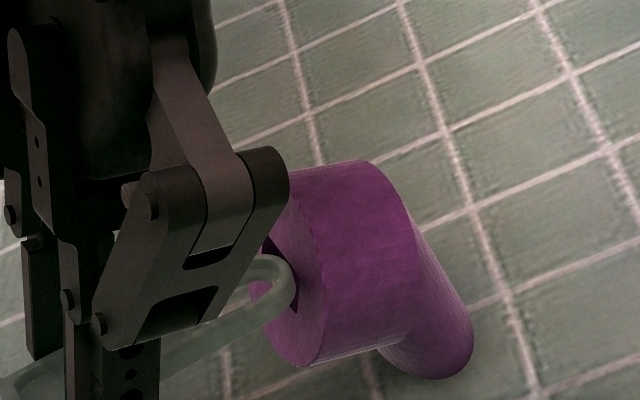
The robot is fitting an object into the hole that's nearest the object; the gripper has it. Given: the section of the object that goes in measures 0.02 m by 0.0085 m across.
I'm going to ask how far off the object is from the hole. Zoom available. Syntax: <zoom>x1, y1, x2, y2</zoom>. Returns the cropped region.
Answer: <zoom>230, 200, 380, 350</zoom>
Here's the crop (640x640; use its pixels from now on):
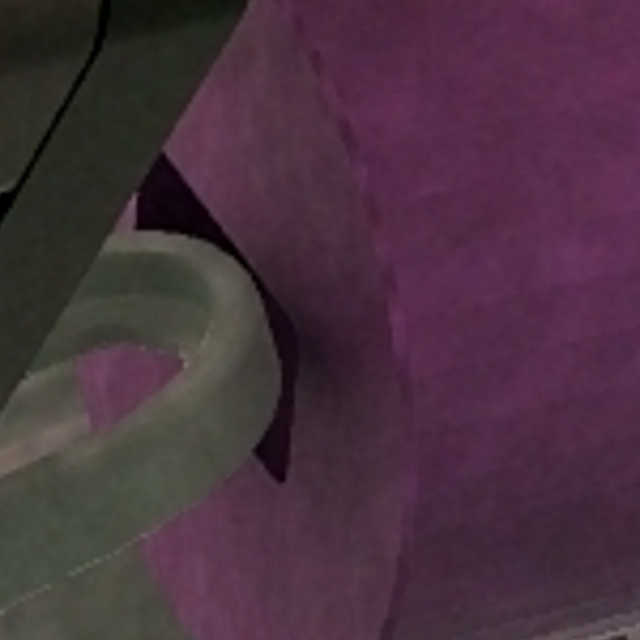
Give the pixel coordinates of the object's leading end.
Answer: x=254, y=300
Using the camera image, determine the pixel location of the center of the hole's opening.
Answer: x=212, y=307
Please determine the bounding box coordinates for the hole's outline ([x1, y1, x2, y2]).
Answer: [128, 125, 303, 495]
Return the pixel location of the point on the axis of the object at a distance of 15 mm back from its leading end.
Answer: x=54, y=410
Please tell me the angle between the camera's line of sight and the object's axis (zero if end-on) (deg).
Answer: 73°
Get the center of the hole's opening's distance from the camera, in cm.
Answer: 32.0 cm
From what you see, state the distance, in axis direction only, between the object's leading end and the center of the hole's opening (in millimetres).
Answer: 1.2 mm
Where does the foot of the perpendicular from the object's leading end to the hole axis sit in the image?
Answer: x=196, y=311
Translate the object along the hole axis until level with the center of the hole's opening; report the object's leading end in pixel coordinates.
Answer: x=270, y=297
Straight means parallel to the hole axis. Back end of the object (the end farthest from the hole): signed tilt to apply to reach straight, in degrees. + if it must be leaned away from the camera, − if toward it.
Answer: -6°
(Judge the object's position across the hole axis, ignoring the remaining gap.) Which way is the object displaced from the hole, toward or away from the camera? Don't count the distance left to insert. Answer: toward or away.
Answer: toward
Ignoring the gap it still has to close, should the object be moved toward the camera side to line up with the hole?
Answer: No
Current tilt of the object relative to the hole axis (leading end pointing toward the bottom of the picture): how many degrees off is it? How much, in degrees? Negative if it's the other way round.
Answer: -16
